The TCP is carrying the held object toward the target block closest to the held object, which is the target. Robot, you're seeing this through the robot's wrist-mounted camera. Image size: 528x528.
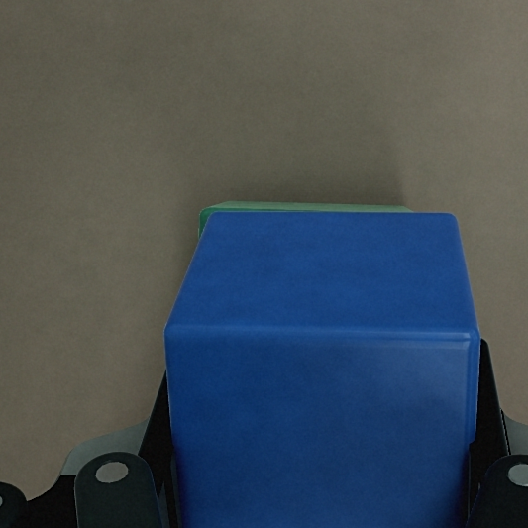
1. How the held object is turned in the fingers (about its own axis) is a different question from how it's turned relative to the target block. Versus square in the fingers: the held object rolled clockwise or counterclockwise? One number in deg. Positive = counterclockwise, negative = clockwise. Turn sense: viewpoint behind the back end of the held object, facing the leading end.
-1.4
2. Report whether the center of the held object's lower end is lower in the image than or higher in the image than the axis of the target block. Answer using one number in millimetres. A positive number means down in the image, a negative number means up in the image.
-2.7
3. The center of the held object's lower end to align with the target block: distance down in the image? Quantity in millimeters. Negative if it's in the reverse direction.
2.7
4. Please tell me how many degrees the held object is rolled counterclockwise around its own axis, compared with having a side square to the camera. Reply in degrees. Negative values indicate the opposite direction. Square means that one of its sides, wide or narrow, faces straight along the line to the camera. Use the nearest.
4.4
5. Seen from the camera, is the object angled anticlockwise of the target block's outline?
Yes
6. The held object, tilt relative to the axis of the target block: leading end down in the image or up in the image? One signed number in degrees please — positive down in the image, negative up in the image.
-19.8
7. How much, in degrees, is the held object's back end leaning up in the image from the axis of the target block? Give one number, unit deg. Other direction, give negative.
-19.8
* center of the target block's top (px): (308, 323)
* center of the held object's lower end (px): (333, 318)
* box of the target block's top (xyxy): [193, 208, 424, 439]
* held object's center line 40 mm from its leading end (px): (324, 429)
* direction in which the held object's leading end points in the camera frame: [0.06, -0.37, 0.93]
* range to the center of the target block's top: 22.2 cm
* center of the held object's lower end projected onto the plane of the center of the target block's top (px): (333, 311)
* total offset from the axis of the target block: 6.1 mm
